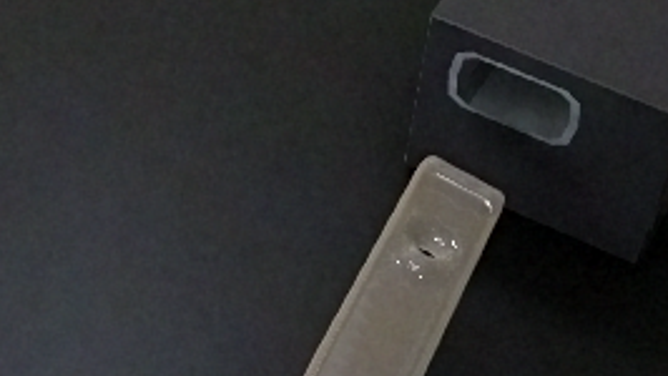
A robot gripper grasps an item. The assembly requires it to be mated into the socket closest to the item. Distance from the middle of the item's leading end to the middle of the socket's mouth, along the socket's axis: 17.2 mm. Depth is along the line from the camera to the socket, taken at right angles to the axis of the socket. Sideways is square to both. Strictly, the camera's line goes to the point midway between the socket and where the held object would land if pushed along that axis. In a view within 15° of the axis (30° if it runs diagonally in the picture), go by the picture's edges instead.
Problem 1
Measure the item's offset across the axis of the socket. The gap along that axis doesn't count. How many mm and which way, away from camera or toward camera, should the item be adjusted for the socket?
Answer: 5.7 mm toward the camera.

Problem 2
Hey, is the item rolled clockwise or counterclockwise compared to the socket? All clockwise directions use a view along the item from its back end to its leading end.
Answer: clockwise

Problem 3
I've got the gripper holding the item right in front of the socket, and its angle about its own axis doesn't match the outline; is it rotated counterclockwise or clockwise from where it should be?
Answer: It's rotated 12° clockwise from where it should be.

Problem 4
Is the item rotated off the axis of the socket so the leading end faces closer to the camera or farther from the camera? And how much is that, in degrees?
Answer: farther, 6 degrees

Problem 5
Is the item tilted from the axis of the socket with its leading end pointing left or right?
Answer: left

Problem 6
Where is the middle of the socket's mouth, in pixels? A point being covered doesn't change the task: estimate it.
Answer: (512, 98)

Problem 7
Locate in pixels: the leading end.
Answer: (464, 180)

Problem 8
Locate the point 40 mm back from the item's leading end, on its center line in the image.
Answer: (383, 333)

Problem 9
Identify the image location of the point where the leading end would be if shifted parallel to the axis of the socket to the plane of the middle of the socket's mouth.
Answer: (503, 121)

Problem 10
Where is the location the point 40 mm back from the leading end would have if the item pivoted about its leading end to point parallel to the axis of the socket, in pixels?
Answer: (358, 338)

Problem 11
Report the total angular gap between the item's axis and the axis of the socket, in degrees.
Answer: 7 degrees
